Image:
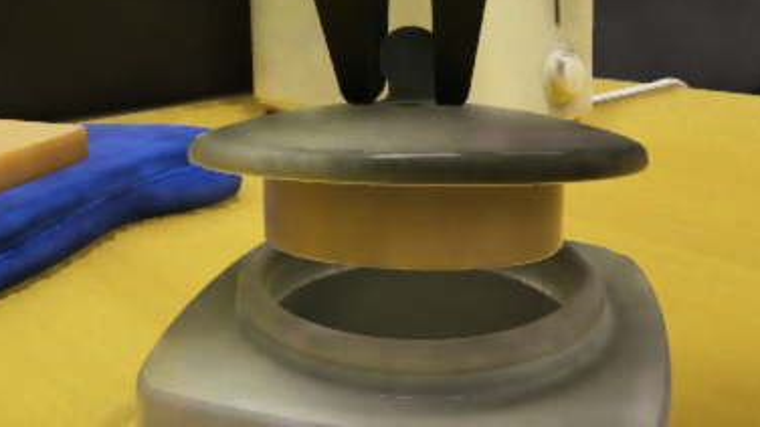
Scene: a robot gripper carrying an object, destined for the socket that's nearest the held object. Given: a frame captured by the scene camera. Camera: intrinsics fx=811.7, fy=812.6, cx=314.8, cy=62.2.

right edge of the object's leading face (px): [560, 243]
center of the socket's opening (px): [415, 265]
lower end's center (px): [410, 239]
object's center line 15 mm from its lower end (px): [410, 119]
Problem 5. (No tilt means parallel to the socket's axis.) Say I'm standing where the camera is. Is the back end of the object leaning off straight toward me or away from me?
Away
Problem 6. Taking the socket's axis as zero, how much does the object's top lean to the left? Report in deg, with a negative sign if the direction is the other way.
-1
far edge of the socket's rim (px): [413, 215]
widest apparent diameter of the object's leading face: 299 px
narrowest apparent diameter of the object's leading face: 53 px
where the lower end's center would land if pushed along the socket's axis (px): [411, 284]
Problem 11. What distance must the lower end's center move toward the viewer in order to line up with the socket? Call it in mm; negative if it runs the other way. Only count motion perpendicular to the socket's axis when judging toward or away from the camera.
-6.5
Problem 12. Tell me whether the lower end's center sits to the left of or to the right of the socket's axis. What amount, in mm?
0.5 mm left
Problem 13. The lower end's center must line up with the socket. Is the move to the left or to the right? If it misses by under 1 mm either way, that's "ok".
ok
